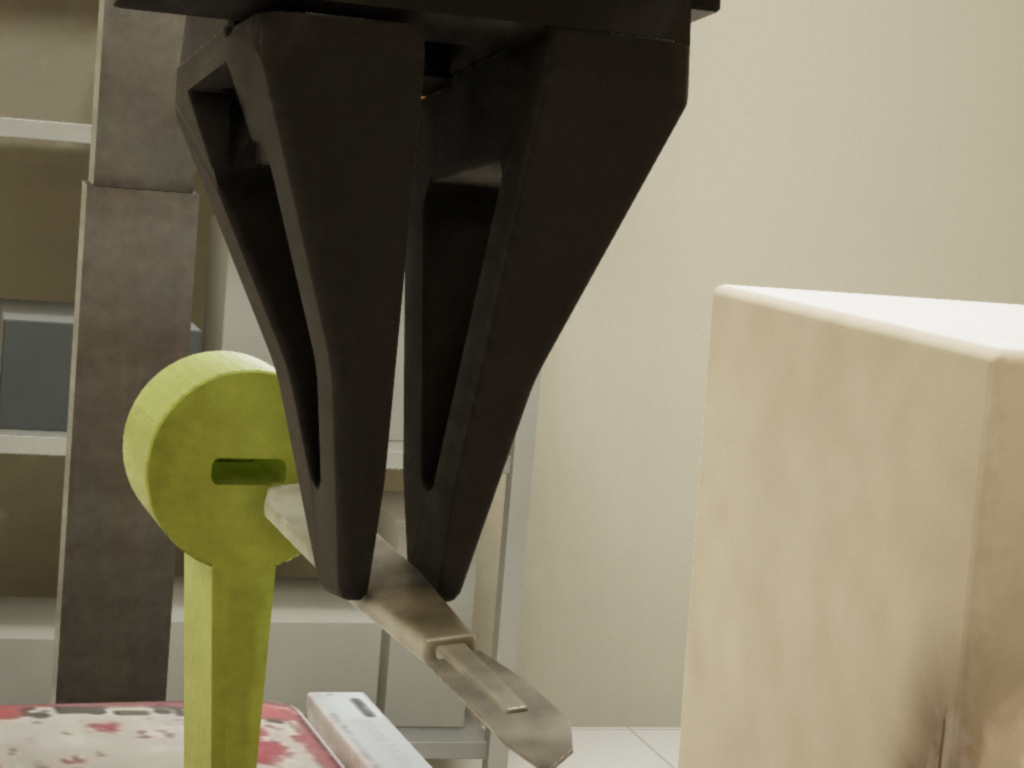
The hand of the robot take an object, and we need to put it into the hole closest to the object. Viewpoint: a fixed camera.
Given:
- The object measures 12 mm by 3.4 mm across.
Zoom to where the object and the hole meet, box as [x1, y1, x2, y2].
[180, 380, 340, 540]
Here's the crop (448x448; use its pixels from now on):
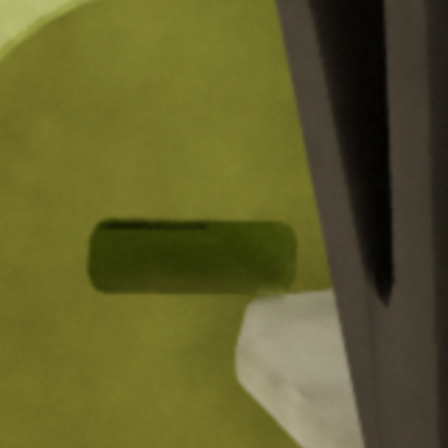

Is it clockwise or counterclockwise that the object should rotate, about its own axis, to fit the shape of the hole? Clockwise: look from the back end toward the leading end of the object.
Clockwise

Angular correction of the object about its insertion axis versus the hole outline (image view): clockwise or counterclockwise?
clockwise

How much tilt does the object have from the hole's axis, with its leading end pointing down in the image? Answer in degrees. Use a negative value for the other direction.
-1

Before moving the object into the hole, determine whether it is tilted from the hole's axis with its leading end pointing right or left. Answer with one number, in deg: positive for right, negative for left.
0

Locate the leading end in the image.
[300, 317]

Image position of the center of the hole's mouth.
[193, 257]

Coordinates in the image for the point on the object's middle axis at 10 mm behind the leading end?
[335, 350]

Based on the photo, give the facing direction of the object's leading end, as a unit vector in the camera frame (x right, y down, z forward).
[-0.30, -0.14, 0.94]

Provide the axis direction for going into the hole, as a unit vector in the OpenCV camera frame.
[-0.31, -0.13, 0.94]

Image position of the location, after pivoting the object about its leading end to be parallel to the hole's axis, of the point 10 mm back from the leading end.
[336, 348]

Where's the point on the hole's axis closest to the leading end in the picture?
[257, 313]

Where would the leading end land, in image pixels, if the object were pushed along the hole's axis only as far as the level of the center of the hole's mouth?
[234, 261]
